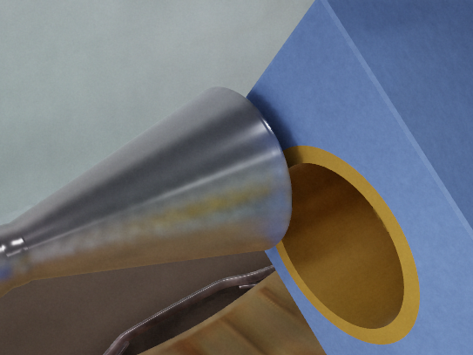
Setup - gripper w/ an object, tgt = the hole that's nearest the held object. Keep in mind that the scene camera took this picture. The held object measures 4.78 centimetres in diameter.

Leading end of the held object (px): x=235, y=170
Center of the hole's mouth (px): x=333, y=248
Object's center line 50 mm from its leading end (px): x=68, y=233
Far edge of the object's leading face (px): x=201, y=195
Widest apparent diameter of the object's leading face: 171 px
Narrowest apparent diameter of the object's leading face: 93 px
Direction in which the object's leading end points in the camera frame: [0.75, -0.33, 0.57]
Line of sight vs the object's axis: 57.3°

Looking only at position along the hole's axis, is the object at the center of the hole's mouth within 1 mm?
No
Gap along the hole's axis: 7.5 mm
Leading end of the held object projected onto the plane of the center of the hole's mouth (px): x=256, y=160

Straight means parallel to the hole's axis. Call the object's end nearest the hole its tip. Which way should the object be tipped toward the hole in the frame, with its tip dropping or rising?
rising

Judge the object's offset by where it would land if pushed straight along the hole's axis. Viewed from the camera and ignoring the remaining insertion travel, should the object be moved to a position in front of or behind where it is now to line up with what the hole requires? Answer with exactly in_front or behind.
in_front

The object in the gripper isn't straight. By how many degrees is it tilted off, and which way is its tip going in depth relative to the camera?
5.4°, tip away from the camera
